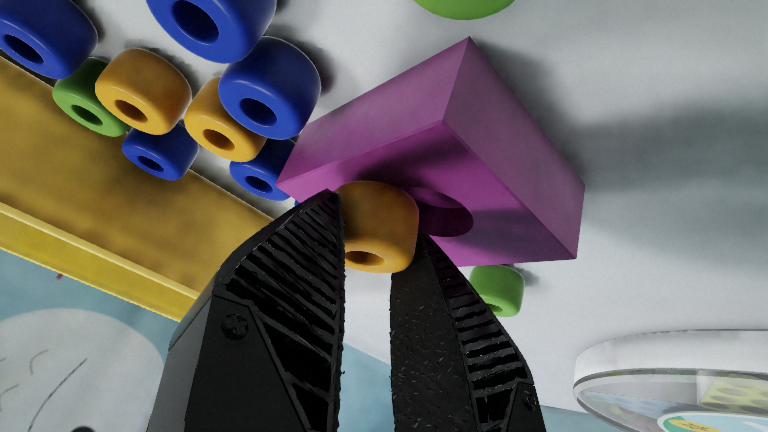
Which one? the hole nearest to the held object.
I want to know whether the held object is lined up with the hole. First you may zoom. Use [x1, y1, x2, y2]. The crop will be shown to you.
[260, 90, 550, 380]
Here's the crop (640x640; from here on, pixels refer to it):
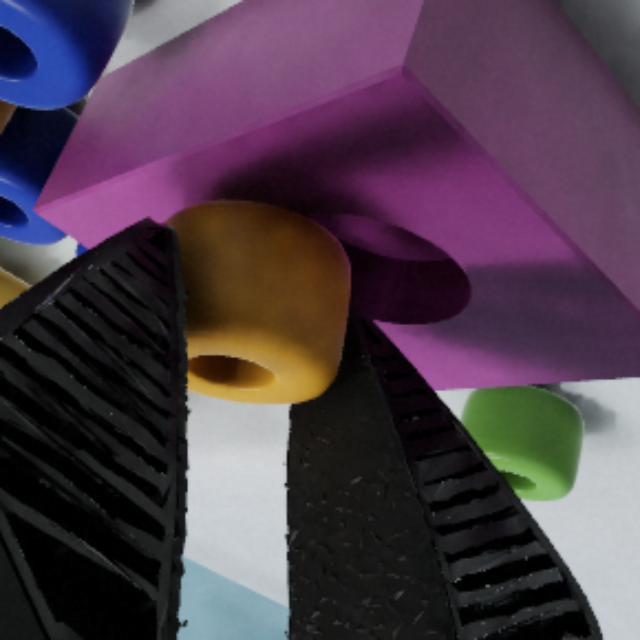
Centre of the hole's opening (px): (368, 273)
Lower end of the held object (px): (254, 245)
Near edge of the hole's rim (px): (392, 224)
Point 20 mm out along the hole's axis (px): (329, 401)
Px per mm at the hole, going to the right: 7.1
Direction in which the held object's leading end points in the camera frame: [0.15, -0.89, 0.43]
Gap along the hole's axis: 2.4 mm
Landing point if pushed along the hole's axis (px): (260, 230)
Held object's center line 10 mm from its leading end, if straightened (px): (231, 307)

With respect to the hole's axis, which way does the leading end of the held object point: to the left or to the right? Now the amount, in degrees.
8.8 degrees left

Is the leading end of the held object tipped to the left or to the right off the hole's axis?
Left

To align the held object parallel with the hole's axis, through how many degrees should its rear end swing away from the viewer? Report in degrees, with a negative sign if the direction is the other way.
-0.3

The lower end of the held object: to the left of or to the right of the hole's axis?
Left

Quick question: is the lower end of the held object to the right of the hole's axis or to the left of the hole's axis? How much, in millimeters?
16.3 mm left

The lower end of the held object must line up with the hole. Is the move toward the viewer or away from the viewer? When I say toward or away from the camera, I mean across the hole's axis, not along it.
Away
